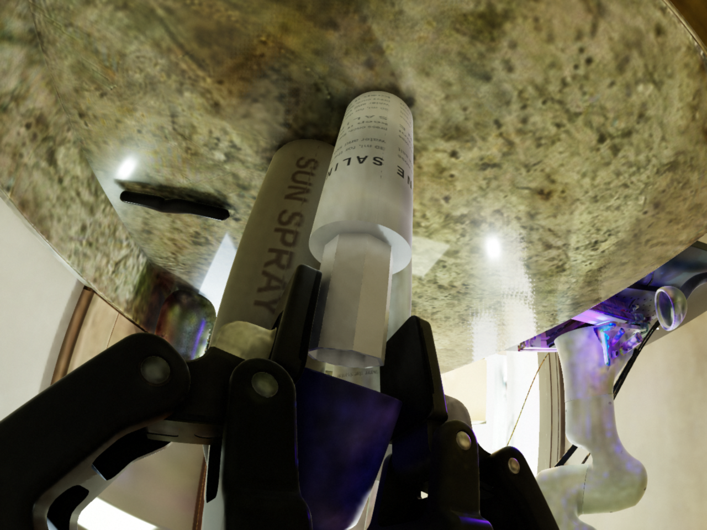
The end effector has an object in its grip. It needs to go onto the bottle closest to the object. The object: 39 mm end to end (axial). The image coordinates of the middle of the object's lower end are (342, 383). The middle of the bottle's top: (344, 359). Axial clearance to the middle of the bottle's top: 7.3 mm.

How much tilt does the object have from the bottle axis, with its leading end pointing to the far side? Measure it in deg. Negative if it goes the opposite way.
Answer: -4
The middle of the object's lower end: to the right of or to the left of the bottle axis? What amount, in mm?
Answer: 0.5 mm right
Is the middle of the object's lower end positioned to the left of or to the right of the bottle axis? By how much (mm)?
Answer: 0.5 mm right
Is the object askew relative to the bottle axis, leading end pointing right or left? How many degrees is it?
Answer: 11 degrees right
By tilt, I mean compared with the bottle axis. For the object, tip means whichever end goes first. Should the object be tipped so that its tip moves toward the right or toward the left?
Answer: Its tip should move toward the left.
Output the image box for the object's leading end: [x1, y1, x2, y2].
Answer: [282, 361, 402, 402]
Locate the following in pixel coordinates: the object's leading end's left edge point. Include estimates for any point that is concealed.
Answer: (283, 362)
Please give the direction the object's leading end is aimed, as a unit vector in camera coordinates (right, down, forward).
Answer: [0.31, -0.85, 0.42]
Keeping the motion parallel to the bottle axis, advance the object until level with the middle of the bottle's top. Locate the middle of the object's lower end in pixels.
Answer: (345, 359)
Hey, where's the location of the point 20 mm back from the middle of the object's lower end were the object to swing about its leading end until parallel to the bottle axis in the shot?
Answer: (331, 453)
